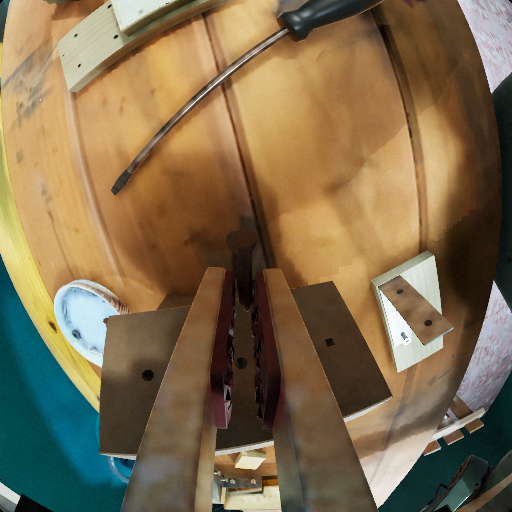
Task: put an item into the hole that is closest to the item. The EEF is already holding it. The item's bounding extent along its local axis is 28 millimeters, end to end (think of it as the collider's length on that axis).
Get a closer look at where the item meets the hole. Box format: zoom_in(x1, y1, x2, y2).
zoom_in(130, 220, 330, 420)
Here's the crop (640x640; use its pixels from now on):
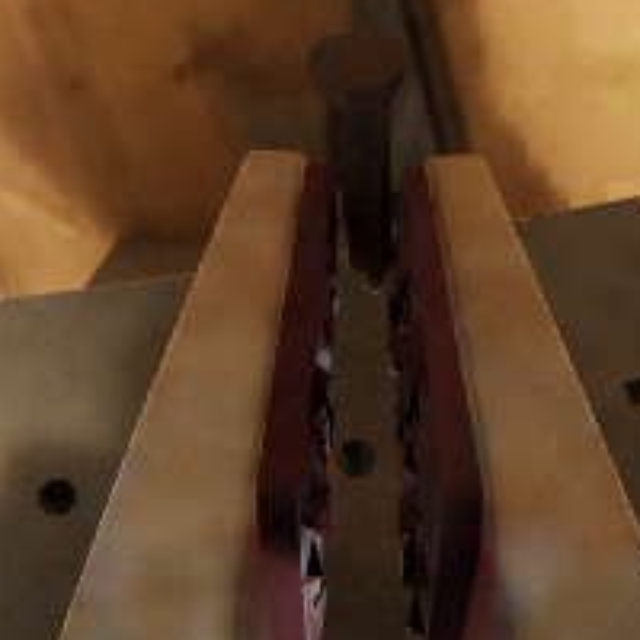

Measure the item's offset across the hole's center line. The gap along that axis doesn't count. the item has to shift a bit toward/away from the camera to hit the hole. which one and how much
toward, 8 mm

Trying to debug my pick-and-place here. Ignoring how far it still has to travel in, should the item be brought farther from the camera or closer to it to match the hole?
Closer

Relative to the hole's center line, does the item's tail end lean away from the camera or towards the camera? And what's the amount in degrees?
5° away

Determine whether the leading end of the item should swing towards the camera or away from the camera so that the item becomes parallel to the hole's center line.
Away

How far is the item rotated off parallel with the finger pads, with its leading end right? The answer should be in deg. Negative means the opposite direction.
+4

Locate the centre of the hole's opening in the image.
[355, 458]

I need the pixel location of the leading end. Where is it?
[372, 290]

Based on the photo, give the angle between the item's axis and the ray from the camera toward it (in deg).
40

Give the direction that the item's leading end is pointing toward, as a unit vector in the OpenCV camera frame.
[0.02, 0.80, 0.61]

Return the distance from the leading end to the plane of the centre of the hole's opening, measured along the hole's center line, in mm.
24

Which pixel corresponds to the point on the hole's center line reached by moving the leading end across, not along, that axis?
[345, 358]

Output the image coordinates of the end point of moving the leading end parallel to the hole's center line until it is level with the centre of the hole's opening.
[376, 401]

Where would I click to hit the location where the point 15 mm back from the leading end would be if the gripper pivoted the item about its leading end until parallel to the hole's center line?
[369, 190]

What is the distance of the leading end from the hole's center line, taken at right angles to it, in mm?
8
